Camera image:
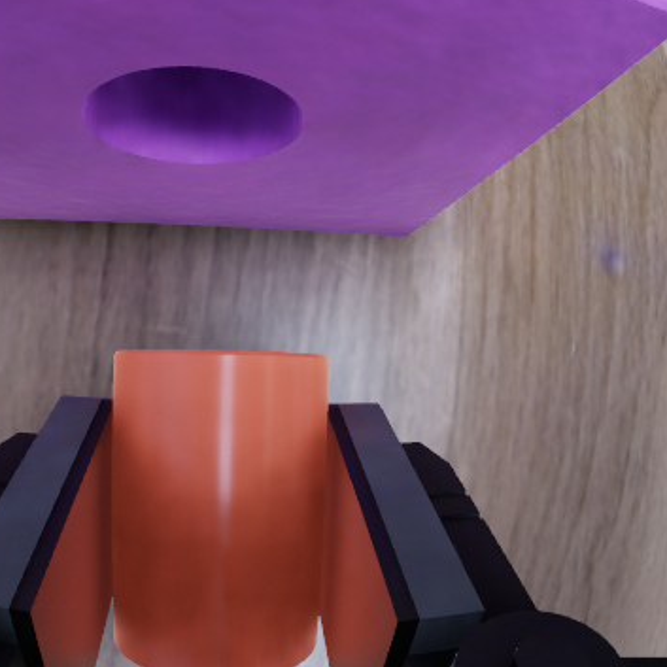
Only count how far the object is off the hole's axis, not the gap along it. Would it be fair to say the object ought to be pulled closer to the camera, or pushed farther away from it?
pushed

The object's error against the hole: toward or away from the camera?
Toward

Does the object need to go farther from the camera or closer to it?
Farther from the camera, by 3.1 mm.

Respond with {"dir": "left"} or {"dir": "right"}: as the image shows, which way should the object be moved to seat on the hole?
{"dir": "left"}
